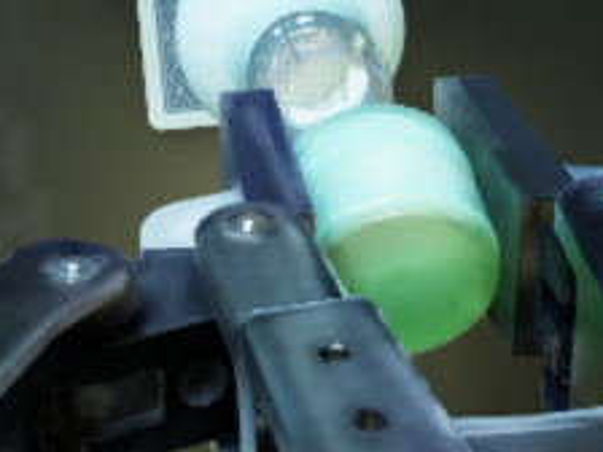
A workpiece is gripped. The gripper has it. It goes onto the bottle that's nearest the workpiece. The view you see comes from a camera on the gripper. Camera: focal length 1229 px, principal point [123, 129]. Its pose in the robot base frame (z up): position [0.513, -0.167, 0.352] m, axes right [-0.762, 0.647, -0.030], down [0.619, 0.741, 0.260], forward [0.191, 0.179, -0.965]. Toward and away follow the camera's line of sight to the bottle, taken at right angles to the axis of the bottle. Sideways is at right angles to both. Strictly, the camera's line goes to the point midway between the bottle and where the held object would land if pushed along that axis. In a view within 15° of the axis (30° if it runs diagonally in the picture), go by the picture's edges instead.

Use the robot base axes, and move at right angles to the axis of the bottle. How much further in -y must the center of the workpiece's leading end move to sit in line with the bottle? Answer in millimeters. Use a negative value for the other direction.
1.6
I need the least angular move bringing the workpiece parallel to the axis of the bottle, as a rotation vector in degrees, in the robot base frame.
[15, -9, 0]
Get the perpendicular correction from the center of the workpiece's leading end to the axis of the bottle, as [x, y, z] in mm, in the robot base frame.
[-0.6, -1.6, 0.0]
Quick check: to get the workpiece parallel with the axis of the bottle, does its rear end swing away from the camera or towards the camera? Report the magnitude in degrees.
Towards, 16°
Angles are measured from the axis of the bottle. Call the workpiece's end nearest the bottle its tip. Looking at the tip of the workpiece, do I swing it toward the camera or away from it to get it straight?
Away
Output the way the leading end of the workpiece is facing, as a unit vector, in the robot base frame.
[-0.16, -0.25, -0.95]
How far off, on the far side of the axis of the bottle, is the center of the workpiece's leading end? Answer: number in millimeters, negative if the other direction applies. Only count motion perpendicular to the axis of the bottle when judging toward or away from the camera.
1.7
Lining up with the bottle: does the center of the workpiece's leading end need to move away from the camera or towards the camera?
Towards
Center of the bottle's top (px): [332, 113]
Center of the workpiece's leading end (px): [369, 185]
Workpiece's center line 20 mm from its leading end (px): [400, 282]
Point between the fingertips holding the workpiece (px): [352, 151]
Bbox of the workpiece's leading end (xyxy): [272, 102, 466, 261]
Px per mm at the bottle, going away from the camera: 6.1
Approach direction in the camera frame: [0.03, -0.26, 0.97]
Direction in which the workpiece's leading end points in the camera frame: [-0.01, -0.53, 0.85]
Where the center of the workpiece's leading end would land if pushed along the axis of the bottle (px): [335, 123]
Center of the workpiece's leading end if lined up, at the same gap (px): [365, 174]
